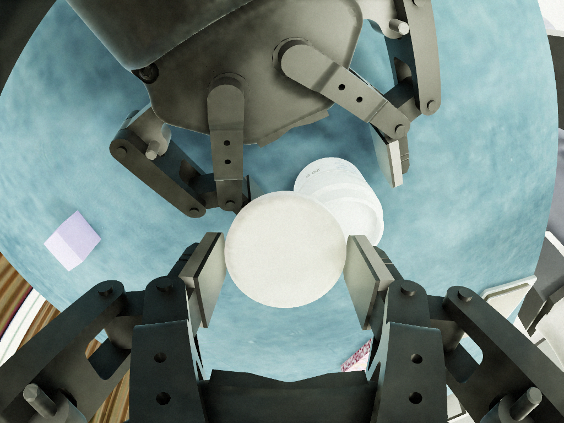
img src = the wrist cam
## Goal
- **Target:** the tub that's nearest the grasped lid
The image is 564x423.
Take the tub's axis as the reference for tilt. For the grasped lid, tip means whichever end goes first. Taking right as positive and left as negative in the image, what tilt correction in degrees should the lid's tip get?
4°

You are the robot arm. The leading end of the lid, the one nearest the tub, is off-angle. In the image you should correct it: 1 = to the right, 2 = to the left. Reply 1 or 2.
1

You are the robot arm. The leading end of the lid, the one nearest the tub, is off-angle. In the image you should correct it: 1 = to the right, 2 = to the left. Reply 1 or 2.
1

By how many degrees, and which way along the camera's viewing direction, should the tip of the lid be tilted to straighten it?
19° toward the camera

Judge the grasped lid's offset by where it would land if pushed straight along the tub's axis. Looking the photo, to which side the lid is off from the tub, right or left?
Left
